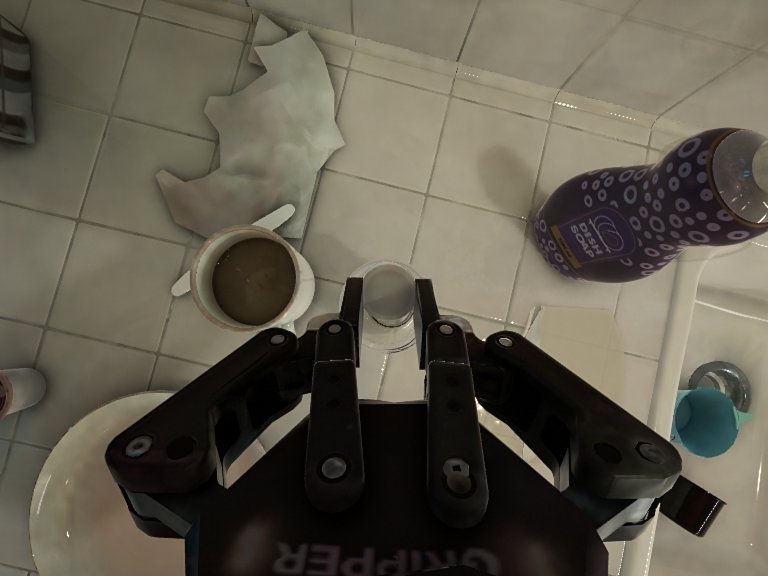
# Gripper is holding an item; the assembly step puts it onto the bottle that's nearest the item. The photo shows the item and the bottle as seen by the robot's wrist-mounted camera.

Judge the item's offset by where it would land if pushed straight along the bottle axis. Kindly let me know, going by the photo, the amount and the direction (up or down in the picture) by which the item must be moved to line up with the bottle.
Down, 6.3 mm
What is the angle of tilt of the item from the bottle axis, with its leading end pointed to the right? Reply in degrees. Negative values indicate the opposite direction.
1
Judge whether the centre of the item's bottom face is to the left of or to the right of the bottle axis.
left
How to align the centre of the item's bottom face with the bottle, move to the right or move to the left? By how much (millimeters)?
right, 4.0 mm
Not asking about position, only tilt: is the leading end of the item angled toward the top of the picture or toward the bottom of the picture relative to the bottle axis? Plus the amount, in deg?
up, 12°
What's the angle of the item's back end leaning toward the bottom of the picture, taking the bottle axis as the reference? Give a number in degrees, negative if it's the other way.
12
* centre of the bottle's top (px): (392, 303)
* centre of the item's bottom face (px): (387, 288)
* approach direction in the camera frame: [-0.05, 0.06, 1.00]
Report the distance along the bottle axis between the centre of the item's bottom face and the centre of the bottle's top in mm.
Hard to tell from nearly end-on: roughly 15 to 37 mm. A look from the side would settle it.
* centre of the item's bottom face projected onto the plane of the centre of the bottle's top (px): (384, 291)
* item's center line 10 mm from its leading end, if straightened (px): (388, 287)
